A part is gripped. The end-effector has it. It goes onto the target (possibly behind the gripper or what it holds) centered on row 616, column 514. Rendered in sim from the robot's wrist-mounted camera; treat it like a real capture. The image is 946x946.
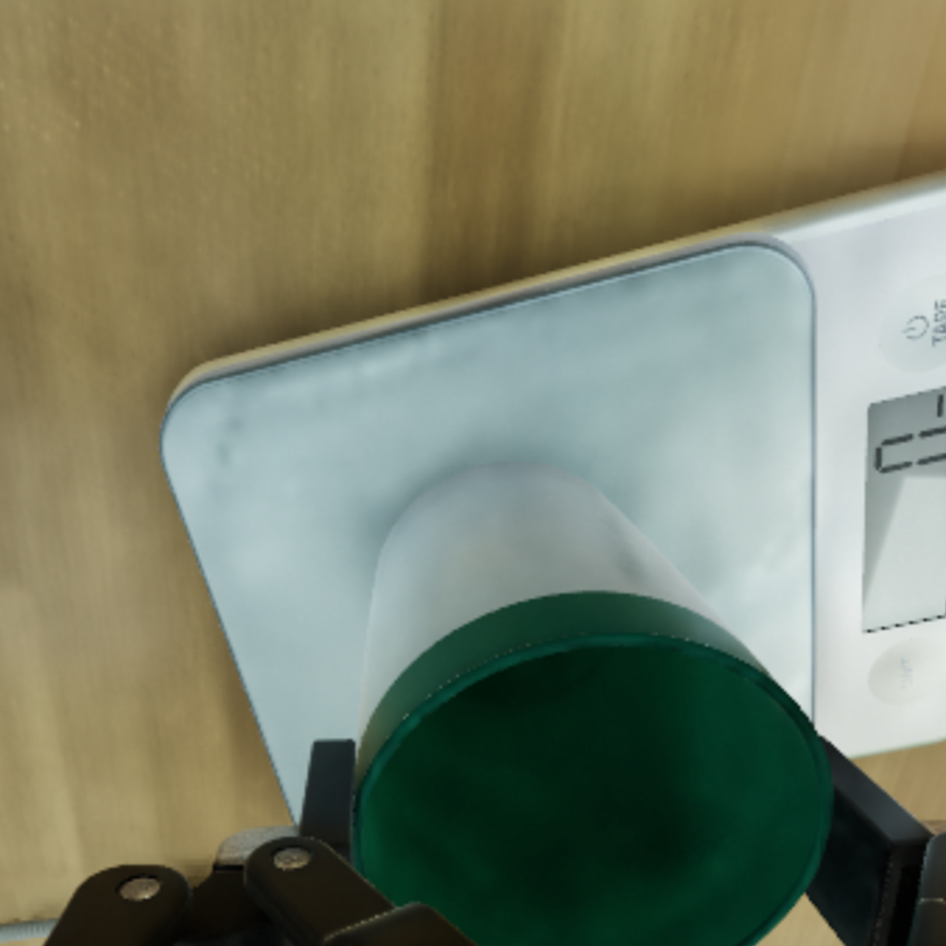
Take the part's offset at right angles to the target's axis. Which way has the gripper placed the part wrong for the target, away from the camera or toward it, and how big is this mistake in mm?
Toward the camera, 10 mm.

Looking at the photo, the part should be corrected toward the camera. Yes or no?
No
